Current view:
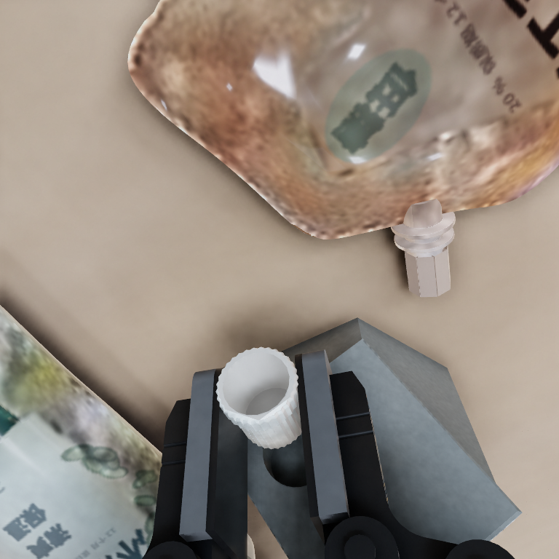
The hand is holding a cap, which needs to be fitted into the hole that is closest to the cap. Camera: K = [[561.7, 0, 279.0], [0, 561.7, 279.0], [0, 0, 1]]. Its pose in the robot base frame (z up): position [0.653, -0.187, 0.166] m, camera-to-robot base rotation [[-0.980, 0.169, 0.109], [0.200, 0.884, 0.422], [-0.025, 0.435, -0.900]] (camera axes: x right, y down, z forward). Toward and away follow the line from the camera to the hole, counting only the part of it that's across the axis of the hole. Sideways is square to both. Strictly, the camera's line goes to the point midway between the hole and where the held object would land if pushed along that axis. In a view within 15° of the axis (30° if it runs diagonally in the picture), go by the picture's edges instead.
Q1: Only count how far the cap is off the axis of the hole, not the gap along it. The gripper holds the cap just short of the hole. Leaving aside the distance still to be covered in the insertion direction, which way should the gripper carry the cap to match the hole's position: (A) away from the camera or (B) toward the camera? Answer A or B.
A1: B
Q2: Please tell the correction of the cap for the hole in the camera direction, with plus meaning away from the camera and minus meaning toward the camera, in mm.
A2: -5 mm
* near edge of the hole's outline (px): (313, 481)
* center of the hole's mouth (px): (295, 451)
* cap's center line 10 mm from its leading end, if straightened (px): (267, 403)
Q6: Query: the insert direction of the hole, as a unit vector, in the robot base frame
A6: [0.00, 0.85, -0.53]
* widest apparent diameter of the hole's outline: 70 px
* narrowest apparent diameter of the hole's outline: 66 px
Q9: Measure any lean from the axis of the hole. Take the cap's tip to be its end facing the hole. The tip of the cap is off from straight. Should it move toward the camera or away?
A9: away
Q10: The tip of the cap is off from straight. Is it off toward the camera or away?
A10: toward
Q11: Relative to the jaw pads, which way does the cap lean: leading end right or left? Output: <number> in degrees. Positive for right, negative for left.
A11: 0
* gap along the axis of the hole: 16 mm
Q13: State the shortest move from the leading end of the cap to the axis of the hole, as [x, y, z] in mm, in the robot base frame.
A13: [-1.9, 2.2, 3.5]
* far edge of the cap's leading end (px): (260, 391)
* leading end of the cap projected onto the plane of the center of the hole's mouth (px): (286, 436)
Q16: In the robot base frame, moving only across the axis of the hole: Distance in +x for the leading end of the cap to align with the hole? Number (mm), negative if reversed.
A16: -2
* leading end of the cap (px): (275, 417)
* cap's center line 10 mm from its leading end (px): (265, 398)
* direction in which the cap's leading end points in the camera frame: [0.22, 0.60, 0.77]
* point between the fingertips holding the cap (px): (270, 407)
